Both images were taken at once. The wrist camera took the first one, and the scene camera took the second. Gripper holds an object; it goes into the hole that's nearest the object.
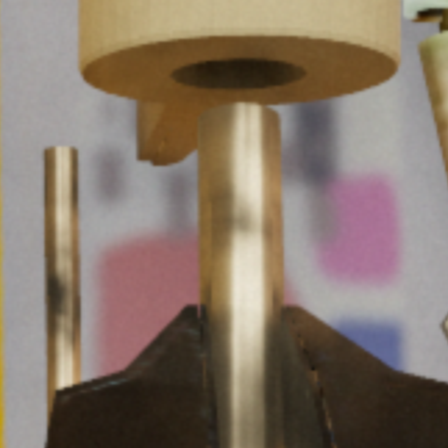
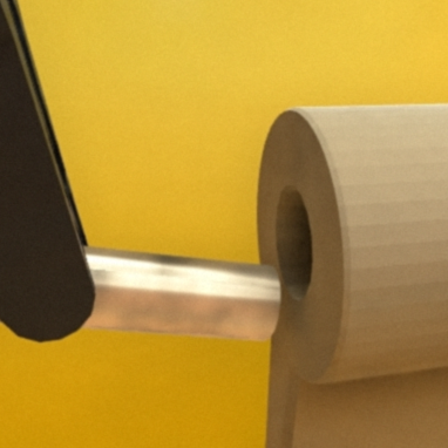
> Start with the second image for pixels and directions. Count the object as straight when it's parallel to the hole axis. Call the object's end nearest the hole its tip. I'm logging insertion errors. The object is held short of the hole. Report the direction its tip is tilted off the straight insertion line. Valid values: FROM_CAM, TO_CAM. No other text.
FROM_CAM

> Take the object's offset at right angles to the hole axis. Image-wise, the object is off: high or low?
Low

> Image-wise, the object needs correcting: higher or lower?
Higher

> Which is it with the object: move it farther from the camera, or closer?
Move it closer to the camera, 2.4 mm.

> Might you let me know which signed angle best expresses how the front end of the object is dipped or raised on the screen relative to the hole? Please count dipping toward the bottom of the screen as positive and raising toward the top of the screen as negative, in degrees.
+10°

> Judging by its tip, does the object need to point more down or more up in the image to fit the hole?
up
